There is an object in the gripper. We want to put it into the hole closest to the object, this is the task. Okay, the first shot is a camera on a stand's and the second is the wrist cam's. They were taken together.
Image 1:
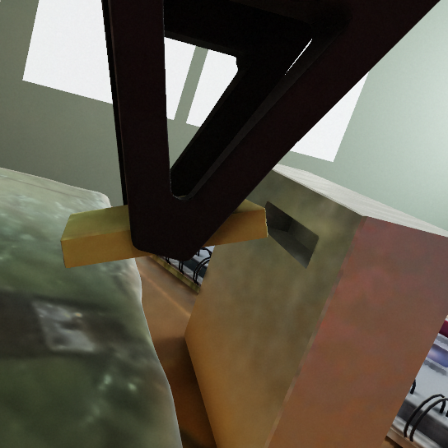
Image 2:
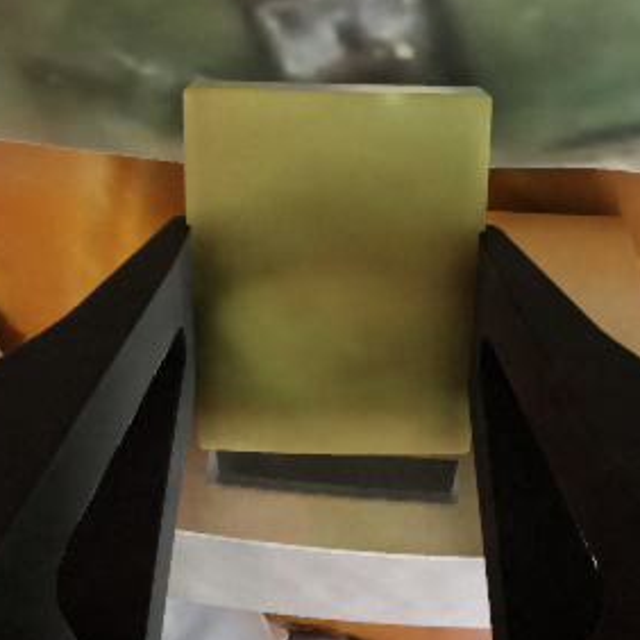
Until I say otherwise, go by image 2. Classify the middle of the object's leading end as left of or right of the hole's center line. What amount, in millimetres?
0 mm
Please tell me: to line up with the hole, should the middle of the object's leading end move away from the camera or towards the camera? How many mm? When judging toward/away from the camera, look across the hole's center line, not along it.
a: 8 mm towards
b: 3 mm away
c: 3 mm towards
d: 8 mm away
b
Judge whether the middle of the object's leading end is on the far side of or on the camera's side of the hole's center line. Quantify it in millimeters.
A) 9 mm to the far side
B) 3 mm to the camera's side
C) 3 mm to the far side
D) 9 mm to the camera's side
B
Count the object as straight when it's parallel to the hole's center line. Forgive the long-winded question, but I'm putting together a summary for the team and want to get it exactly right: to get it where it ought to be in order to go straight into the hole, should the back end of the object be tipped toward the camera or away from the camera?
Toward
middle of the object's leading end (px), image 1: (244,209)
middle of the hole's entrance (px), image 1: (284,229)
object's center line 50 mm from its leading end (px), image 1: (70,235)
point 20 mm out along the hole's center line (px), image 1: (216,212)
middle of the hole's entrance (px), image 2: (332,474)
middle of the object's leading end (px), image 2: (333,443)
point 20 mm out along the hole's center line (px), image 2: (334,396)
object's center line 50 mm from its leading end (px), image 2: (339,93)
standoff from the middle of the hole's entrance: 13 mm
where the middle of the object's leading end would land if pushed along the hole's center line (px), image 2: (332,489)
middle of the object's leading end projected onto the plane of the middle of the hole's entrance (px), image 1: (287,220)
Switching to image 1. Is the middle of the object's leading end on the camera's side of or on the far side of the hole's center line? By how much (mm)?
0 mm
